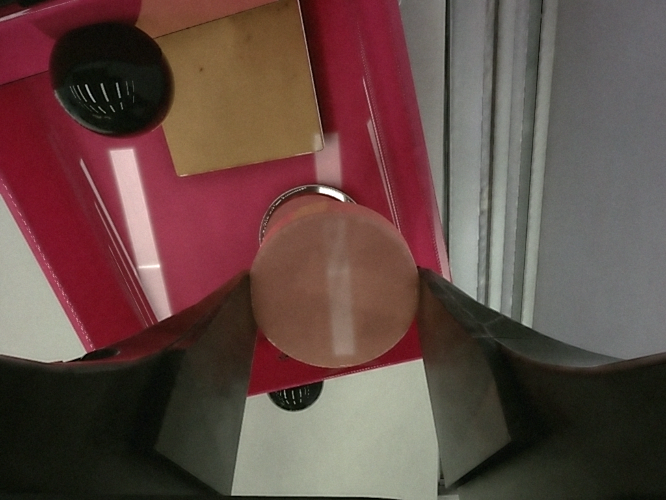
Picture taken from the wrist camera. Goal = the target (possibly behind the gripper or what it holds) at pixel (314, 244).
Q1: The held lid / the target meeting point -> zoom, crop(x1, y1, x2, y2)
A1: crop(180, 80, 490, 390)
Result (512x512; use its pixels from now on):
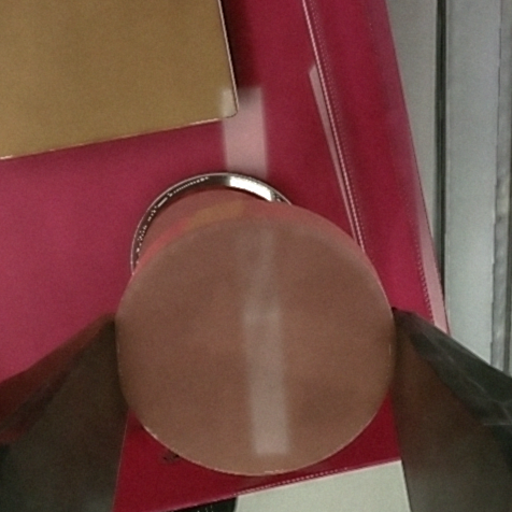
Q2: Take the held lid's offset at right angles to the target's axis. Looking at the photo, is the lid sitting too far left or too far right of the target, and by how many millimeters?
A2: Too far right, 9.4 mm
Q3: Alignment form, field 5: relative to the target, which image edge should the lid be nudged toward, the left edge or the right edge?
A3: Left edge
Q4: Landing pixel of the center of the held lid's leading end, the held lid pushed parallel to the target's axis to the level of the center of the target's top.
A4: [256, 247]
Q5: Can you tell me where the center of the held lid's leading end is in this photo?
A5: [254, 328]
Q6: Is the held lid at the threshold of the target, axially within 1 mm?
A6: No
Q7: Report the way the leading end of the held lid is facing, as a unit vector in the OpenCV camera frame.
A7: [0.02, -0.34, 0.94]
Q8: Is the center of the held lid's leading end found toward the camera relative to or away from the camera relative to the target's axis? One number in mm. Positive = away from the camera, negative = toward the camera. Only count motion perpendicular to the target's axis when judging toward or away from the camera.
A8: -8.1
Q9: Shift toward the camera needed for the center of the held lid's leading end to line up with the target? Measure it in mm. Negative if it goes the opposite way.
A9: -8.1
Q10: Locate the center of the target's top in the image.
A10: [221, 271]
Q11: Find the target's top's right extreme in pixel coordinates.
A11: [304, 278]
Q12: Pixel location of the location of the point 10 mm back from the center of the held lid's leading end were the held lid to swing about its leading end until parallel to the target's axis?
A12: [254, 349]
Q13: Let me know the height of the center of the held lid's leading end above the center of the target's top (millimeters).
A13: 58.2
